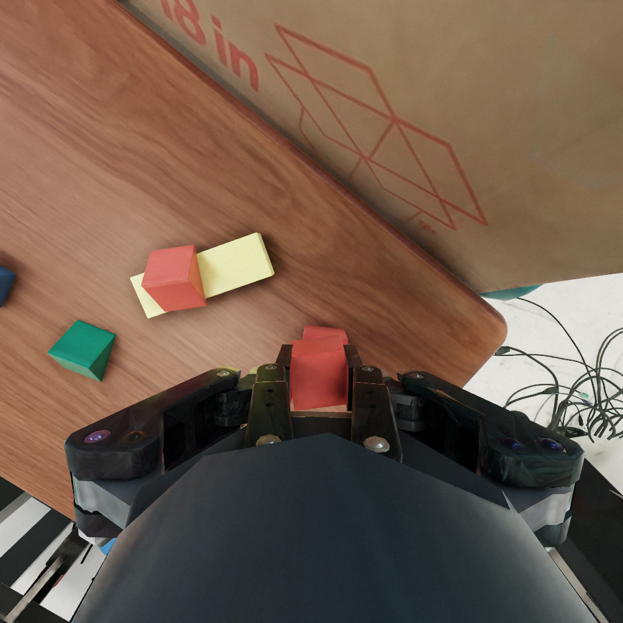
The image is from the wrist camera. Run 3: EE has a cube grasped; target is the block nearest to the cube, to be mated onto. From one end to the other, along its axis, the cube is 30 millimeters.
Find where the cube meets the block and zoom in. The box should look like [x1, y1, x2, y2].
[270, 310, 370, 410]
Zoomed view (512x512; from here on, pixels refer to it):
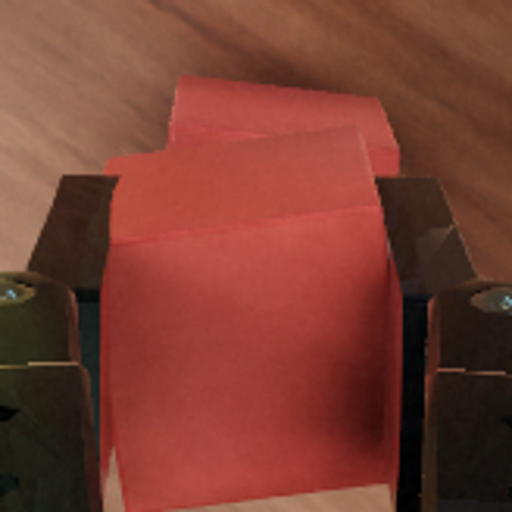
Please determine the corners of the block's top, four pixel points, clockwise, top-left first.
[167, 122], [403, 150], [369, 380], [140, 352]
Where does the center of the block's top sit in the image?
[269, 253]
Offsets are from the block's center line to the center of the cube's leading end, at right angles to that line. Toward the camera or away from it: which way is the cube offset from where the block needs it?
Toward
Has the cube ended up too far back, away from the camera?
No
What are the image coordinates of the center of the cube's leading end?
[249, 258]
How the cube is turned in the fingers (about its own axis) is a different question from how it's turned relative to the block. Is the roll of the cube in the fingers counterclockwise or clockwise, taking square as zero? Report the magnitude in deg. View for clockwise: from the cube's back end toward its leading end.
9° counterclockwise
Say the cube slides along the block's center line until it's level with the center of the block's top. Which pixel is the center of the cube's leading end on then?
[248, 228]
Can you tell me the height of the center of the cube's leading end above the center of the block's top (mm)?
11
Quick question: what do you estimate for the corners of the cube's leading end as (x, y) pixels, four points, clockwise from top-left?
[105, 156], [360, 122], [390, 357], [143, 389]
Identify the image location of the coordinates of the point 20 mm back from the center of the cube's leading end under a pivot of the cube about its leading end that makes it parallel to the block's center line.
[251, 323]
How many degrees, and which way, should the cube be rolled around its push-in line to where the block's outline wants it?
15° clockwise.
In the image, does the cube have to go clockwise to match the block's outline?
Yes.
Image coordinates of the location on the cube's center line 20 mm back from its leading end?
[251, 326]
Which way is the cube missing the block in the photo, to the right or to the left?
It's missing it to the left.
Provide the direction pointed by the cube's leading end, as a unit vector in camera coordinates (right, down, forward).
[0.01, -0.19, 0.98]
